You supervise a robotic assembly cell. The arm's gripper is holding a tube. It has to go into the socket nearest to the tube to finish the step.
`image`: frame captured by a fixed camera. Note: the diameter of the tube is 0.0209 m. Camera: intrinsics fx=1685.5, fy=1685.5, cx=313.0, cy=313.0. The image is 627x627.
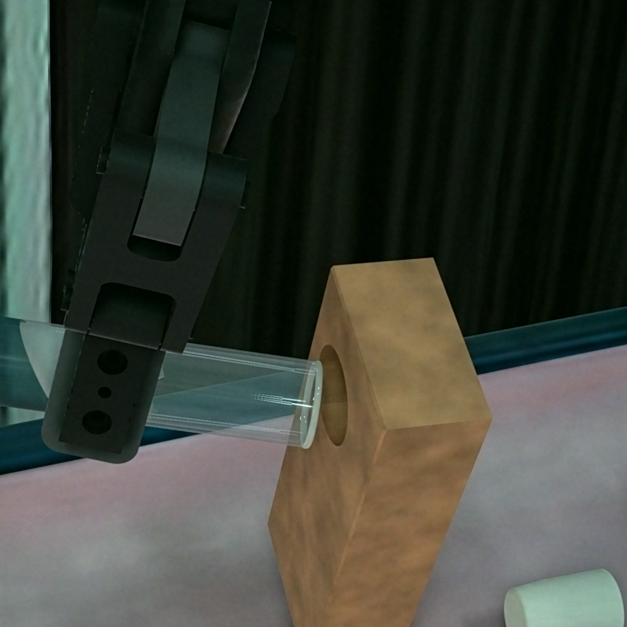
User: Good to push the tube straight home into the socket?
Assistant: Not yet. Swing the tube's back end 14 degrees toward the bottom of the picture and 8 degrees to the near side, pivoting on its leading end. Shift the tube 1.8 mm toward the top of the picture and 3.1 mm to the near side. Then push it straight in.
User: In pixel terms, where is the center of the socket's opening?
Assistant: (332, 395)
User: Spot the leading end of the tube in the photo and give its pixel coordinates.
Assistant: (314, 404)
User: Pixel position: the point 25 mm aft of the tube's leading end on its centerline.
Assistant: (208, 390)
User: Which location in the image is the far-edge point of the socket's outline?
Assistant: (318, 396)
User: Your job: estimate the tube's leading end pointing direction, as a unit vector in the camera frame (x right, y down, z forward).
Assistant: [0.98, 0.14, 0.12]
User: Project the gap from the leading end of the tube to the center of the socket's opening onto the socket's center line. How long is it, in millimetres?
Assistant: 3.7 mm
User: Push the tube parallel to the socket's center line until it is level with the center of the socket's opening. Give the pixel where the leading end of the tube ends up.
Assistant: (329, 403)
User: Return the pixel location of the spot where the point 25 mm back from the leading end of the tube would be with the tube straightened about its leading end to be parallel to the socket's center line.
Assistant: (210, 415)
